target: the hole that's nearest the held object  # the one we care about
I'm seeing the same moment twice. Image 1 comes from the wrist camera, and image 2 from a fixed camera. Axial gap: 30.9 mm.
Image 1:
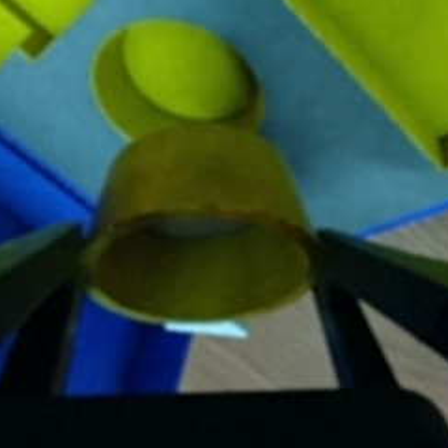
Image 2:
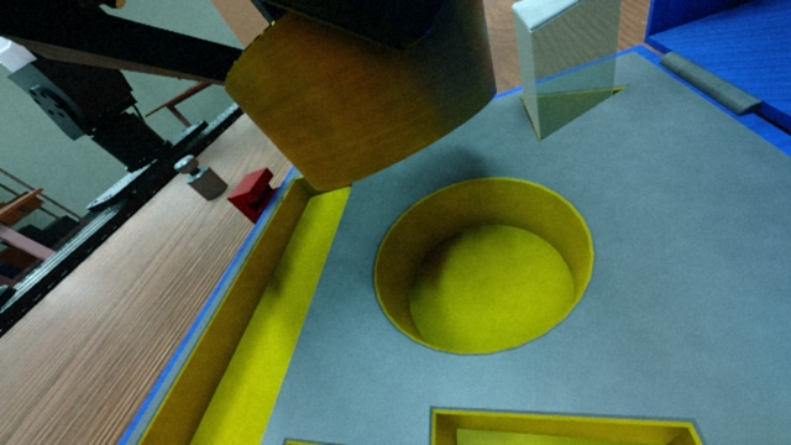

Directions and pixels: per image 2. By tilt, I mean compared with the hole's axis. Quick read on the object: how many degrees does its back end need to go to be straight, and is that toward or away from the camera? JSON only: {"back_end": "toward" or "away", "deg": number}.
{"back_end": "toward", "deg": 16}
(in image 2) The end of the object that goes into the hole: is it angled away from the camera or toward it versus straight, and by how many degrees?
Toward the camera, 16°
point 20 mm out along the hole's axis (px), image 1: x=156, y=140
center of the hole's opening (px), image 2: x=466, y=245
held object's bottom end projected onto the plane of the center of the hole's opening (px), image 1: x=221, y=112
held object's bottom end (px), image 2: x=399, y=138
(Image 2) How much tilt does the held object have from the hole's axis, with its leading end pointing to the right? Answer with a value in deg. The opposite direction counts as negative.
2
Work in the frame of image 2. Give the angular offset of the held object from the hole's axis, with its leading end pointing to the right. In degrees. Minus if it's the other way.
2
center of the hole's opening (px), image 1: x=175, y=99
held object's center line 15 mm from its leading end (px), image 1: x=199, y=233
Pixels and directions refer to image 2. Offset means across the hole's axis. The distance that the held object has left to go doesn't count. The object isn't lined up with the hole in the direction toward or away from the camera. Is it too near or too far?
Too far
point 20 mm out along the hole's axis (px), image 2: x=446, y=194
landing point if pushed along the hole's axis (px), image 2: x=436, y=218
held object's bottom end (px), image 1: x=198, y=183
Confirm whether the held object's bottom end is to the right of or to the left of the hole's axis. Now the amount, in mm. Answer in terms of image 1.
16 mm right
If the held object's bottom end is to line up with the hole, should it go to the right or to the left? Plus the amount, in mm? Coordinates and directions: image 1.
16 mm left
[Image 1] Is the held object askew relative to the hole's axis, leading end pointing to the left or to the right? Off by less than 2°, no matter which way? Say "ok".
left
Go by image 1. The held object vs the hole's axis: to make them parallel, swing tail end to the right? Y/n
no
